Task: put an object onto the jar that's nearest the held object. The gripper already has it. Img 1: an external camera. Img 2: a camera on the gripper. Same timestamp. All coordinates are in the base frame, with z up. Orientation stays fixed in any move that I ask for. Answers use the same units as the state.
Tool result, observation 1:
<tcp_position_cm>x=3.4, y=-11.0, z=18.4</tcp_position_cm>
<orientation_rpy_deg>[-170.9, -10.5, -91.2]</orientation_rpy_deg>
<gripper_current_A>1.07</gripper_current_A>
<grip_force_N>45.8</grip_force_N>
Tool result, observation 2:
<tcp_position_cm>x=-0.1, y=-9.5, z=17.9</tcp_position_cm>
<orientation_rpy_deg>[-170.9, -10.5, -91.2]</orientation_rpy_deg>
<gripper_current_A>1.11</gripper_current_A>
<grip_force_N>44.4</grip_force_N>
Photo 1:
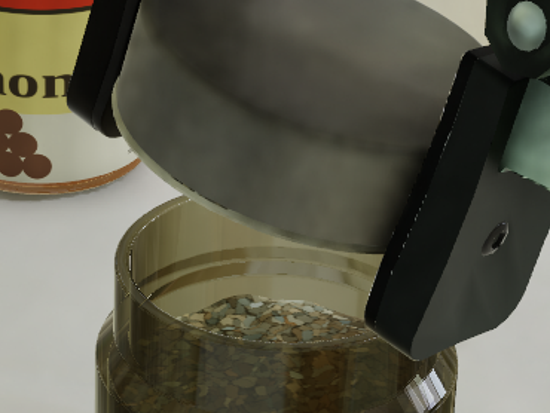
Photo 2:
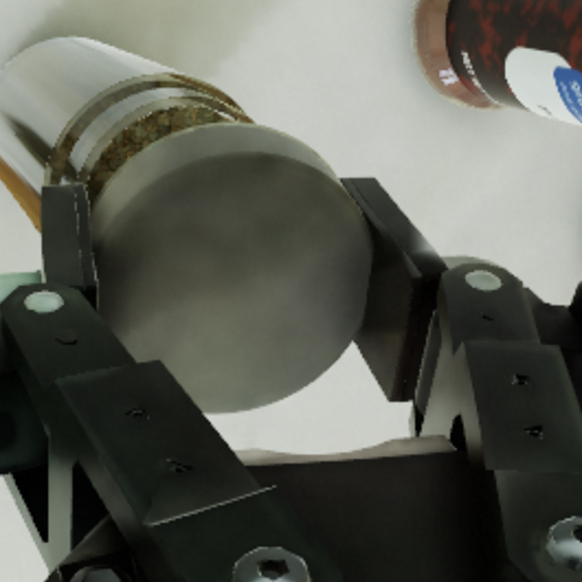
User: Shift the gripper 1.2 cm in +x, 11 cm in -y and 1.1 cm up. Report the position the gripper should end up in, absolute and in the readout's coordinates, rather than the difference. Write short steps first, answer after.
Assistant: Now at x=-0.1, y=-9.5, z=17.9
Move by x=1.2, y=-11.0, z=1.1
x: -0.1 + 1.2 = 1.1
y: -9.5 - 11.0 = -20.5
z: 17.9 + 1.1 = 19.0
Final answer: x=1.1, y=-20.5, z=19.0

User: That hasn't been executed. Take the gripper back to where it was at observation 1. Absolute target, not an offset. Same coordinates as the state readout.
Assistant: x=3.4, y=-11.0, z=18.4

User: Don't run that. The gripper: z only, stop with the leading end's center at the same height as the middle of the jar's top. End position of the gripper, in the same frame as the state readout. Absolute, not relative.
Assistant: x=-0.1, y=-9.5, z=16.6
